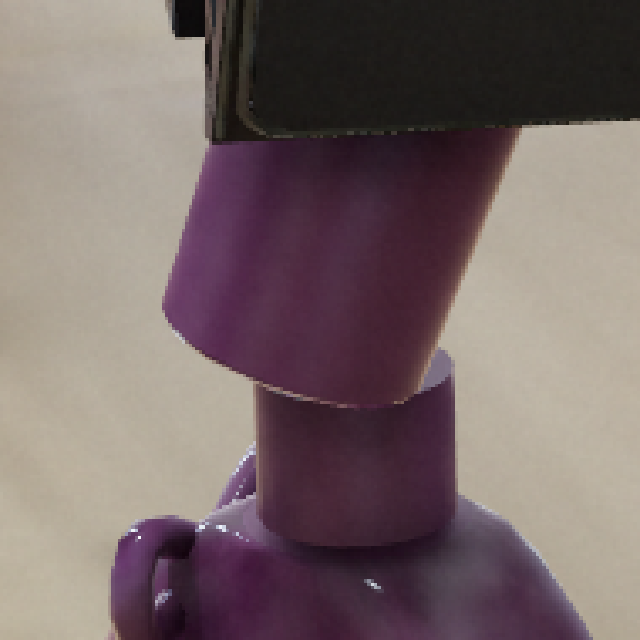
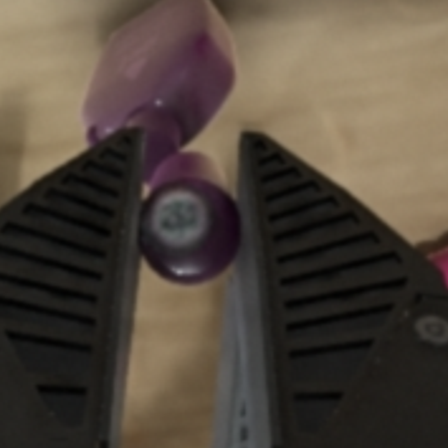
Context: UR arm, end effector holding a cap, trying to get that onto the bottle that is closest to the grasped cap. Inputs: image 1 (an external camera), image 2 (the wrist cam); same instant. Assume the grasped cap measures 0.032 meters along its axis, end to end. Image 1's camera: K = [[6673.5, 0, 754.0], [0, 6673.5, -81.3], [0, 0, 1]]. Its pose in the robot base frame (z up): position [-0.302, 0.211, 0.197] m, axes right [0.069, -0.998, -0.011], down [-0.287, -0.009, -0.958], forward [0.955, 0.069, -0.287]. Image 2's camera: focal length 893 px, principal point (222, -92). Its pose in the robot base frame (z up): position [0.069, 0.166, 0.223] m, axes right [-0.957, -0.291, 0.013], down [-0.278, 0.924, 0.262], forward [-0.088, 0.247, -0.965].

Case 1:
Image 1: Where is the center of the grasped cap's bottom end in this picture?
(288, 353)

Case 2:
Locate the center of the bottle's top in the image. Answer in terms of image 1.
(353, 367)

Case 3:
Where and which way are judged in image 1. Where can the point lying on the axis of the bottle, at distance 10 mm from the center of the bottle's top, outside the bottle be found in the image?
(348, 202)

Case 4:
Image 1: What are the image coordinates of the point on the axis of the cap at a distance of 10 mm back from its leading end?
(344, 190)

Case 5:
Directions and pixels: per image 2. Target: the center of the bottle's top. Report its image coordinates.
(150, 156)

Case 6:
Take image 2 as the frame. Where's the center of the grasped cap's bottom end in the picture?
(189, 189)

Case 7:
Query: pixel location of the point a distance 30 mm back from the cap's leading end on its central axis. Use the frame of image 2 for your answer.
(189, 231)

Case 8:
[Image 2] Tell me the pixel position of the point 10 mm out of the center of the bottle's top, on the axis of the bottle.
(146, 184)

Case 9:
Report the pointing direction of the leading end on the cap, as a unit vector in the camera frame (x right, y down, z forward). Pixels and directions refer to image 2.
[-0.04, 0.08, 1.00]

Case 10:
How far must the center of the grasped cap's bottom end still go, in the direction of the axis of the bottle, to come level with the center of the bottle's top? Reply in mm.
4.1 mm

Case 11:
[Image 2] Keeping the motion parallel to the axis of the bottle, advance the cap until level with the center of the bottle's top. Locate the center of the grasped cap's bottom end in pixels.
(189, 177)

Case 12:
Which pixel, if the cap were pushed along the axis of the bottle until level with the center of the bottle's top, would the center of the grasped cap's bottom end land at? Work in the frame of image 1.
(290, 423)

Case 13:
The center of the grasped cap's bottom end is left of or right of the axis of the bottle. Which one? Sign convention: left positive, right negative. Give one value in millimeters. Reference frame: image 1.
3.6

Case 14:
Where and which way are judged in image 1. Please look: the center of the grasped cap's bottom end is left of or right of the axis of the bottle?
Left

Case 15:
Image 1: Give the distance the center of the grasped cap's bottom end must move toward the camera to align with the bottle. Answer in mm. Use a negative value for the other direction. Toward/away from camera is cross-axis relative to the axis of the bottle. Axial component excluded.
-8.5

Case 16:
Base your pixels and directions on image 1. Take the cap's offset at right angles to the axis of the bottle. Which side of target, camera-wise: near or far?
Near.

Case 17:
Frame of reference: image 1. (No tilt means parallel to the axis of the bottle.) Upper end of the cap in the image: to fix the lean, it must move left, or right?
left

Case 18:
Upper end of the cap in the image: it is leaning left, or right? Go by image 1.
right

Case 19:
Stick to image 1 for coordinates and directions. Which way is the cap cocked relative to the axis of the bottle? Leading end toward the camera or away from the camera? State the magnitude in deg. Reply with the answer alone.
Toward, 1 deg

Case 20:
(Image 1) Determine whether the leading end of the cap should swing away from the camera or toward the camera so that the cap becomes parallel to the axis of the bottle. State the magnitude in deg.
Away, 1 deg
